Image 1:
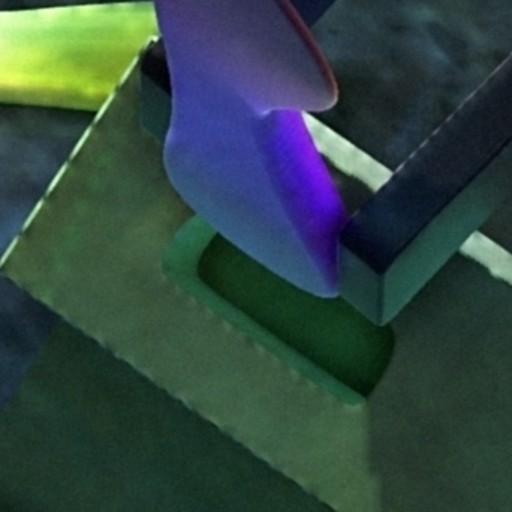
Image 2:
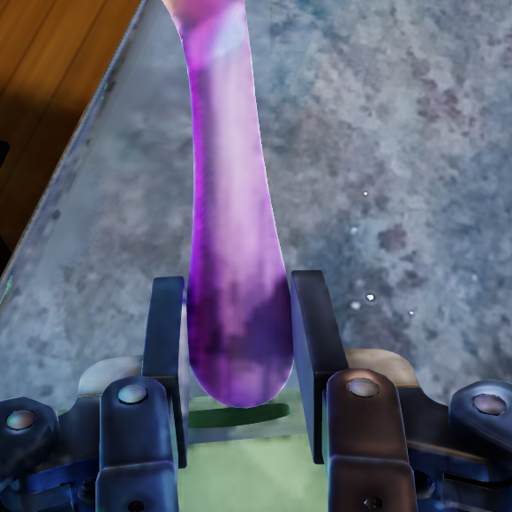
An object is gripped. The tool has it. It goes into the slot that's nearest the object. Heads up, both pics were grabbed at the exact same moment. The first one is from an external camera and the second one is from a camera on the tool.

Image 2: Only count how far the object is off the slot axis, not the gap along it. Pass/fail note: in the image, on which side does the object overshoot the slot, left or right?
Right

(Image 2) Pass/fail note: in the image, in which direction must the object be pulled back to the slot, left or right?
Left

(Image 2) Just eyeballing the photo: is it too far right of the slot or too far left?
It's too far right.

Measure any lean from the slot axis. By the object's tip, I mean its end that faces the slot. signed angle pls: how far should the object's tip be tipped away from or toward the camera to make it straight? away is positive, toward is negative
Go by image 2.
-13.4°

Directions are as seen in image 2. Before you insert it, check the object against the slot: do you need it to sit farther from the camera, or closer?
Farther

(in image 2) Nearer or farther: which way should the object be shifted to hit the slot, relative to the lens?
Farther

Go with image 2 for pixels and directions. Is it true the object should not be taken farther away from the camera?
No
